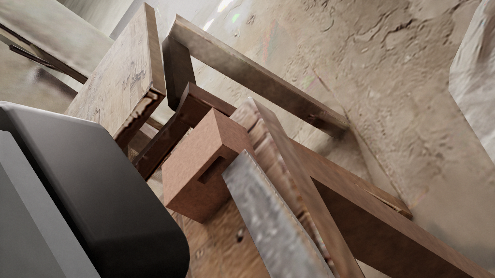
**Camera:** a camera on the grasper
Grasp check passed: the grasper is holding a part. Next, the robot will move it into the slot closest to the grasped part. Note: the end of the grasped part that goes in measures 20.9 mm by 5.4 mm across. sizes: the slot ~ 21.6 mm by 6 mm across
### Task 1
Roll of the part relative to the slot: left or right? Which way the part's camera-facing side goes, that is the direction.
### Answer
Right
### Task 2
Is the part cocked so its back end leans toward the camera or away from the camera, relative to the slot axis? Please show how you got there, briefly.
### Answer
If it were straight, the part would be seen about 39° from end-on
It's seen about 33° from end-on
Its back end leans 39 - 33 = 6° toward the camera, so its leading end points away from the camera
=> Toward
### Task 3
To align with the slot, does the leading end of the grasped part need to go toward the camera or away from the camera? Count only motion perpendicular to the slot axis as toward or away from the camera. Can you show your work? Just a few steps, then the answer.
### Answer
Leading end at x=235, y=162, slot at x=212, y=170
Gap along the axis ≈ 2.6 mm
Pushed straight in, it lands at x=235, y=159
Its miss has a component of 4.3 px toward the camera
Scale that way ≈ 1.34 px/mm
Offset = 4.3 / 1.34 = 3.2 mm
=> Away
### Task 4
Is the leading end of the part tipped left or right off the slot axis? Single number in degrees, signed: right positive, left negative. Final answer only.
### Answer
-7
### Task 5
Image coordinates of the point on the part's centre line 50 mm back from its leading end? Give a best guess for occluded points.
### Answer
x=263, y=211
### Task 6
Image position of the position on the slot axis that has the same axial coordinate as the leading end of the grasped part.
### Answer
x=212, y=172
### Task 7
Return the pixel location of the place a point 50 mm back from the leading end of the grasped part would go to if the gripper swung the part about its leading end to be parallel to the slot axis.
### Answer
x=253, y=223
